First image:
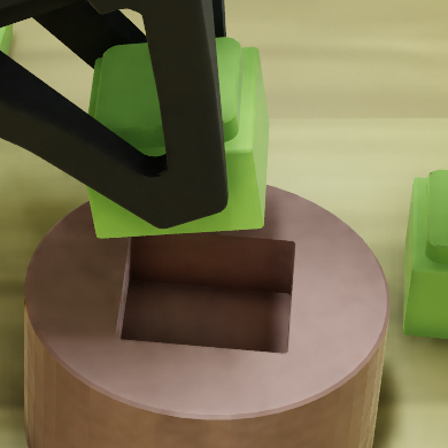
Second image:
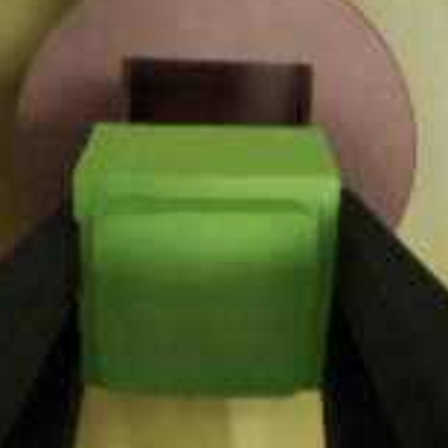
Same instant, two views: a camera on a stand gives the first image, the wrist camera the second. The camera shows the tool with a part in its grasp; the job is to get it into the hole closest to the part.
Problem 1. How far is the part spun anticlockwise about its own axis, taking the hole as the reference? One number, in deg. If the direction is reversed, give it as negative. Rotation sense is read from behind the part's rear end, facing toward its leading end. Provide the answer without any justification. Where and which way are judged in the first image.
+1

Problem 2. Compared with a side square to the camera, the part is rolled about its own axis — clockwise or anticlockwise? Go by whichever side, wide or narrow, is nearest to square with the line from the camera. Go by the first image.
clockwise

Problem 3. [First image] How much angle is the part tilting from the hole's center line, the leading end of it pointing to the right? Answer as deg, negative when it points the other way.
+10

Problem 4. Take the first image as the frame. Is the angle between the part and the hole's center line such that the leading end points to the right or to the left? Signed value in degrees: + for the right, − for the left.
+10

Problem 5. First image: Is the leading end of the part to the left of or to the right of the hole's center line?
left
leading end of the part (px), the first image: [184, 180]
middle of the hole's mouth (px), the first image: [207, 288]
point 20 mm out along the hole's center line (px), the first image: [212, 212]
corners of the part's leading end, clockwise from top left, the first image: [109, 133], [269, 123], [263, 229], [96, 239]
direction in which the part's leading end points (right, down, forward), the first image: [0.15, 0.74, 0.65]
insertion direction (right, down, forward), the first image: [-0.02, 0.75, 0.66]
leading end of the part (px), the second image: [207, 227]
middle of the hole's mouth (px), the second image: [213, 155]
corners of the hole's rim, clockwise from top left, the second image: [121, 56], [313, 64], [303, 248], [116, 240]
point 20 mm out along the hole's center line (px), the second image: [210, 179]
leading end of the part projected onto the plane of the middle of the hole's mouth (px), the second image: [211, 186]
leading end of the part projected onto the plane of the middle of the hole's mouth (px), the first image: [178, 286]

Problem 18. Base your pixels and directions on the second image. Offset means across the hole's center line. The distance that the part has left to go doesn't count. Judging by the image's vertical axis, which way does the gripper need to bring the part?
Up

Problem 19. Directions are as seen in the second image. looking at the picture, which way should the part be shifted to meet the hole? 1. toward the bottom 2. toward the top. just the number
2
